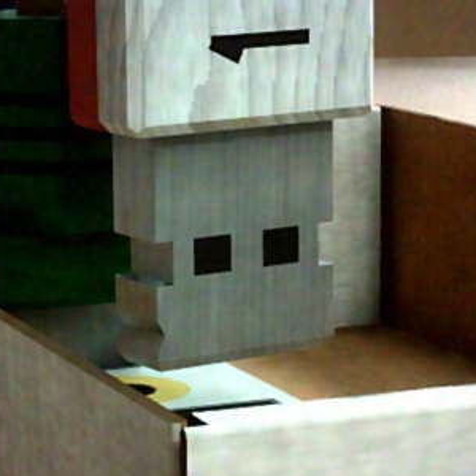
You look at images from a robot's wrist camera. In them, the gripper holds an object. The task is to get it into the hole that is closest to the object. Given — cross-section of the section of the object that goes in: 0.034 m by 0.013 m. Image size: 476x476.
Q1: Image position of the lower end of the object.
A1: x=226, y=353
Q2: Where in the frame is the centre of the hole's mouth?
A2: x=180, y=424
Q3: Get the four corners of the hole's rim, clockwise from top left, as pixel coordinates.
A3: x=50, y=424, x=267, y=401, x=311, y=424, x=86, y=449
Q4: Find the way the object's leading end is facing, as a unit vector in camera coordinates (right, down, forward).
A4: [0.02, 0.98, 0.19]
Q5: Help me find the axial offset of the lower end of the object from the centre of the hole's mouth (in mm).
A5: 12.3
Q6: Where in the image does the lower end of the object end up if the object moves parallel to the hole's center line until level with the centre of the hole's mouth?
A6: x=227, y=427
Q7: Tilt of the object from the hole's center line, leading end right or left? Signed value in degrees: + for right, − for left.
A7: 0
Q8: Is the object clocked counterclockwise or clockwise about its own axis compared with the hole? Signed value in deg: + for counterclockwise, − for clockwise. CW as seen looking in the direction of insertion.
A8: 10
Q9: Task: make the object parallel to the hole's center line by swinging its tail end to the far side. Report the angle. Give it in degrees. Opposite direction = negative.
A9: 1
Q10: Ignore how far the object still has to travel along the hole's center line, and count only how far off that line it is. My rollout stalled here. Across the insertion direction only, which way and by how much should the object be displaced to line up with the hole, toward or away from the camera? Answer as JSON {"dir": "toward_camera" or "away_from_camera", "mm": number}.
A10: {"dir": "away_from_camera", "mm": 2.2}
